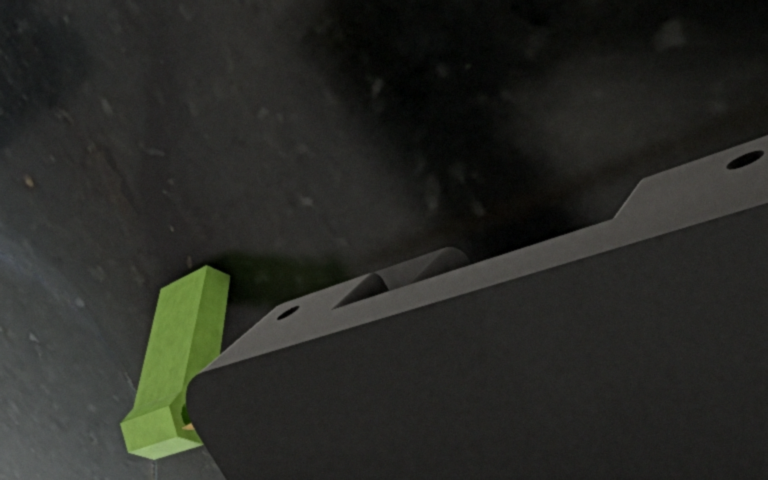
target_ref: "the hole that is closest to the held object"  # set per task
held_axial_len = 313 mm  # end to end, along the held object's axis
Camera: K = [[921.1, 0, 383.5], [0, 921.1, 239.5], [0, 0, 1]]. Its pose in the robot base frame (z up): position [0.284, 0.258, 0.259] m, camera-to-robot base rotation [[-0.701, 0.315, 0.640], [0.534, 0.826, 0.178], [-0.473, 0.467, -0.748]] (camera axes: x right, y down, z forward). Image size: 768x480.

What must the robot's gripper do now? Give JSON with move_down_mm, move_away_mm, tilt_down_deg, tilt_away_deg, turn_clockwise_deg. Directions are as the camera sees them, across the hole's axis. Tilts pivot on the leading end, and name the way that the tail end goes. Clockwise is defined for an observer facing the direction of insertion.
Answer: {"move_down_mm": -2.8, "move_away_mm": 6.3, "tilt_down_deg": -3, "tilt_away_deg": 0, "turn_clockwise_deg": 0}
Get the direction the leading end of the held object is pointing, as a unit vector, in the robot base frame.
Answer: [1.00, -0.04, -0.02]
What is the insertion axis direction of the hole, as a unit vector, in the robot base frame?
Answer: [1.00, 0.00, 0.00]
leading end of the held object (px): (182, 428)
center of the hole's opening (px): (194, 414)
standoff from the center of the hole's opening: 1.0 mm
